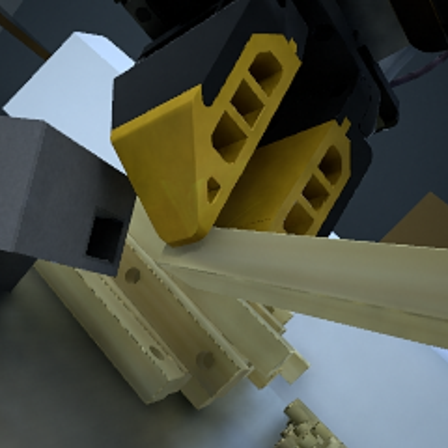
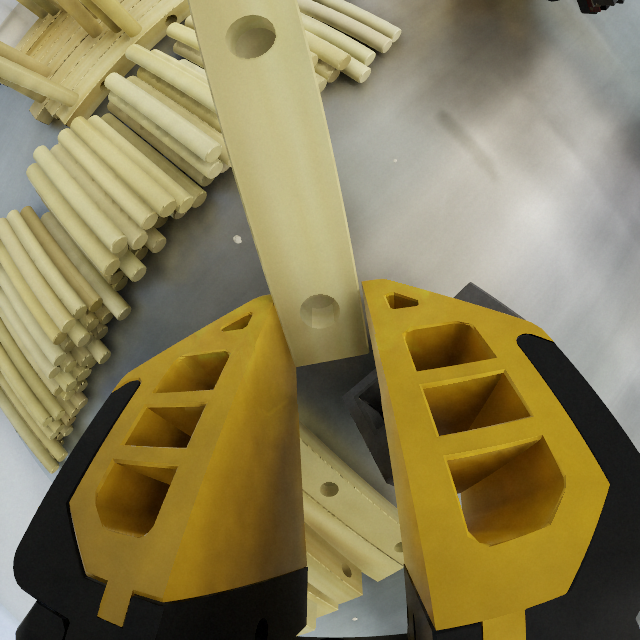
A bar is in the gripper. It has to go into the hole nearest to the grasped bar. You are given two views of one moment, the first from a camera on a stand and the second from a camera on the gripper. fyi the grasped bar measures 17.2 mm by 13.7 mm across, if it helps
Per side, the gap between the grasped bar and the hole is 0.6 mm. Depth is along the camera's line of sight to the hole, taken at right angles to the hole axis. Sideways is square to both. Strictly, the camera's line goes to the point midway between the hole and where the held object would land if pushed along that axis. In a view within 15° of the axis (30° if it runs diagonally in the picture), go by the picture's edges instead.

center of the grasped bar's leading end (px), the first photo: (184, 256)
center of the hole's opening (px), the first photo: (105, 237)
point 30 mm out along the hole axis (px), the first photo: (187, 254)
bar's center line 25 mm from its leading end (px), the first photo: (242, 266)
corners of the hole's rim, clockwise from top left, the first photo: (97, 209), (123, 221), (113, 262), (85, 254)
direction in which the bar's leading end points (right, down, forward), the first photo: [-0.60, -0.13, 0.79]
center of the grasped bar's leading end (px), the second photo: (330, 343)
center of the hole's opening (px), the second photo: (390, 393)
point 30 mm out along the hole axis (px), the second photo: (330, 341)
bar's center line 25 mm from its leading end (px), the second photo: (307, 247)
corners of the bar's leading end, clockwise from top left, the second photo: (296, 333), (361, 320), (370, 354), (295, 368)
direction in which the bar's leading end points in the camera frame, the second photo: [0.21, 0.81, 0.54]
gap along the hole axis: 29 mm
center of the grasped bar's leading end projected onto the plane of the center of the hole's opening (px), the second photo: (388, 393)
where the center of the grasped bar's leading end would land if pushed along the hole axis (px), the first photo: (105, 239)
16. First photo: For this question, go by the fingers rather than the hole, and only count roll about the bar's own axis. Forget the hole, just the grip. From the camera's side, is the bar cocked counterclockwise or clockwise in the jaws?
counterclockwise
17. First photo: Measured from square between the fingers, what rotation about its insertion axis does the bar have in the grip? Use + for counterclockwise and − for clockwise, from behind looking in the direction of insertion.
4°
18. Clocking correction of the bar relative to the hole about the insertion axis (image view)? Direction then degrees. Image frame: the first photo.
CCW 15 deg
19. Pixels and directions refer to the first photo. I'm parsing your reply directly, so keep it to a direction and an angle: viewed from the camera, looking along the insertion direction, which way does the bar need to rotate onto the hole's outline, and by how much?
counterclockwise 15°
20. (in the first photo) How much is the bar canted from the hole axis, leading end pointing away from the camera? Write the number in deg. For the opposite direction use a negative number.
+28
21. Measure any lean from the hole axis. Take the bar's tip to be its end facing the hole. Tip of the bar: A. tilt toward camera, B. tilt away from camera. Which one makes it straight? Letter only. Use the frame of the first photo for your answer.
A
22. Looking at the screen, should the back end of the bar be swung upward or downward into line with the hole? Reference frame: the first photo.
downward
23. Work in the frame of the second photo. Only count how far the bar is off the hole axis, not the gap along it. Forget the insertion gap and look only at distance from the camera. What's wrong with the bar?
Too far from the camera.
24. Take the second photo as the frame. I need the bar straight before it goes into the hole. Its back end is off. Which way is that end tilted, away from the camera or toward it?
Toward the camera.
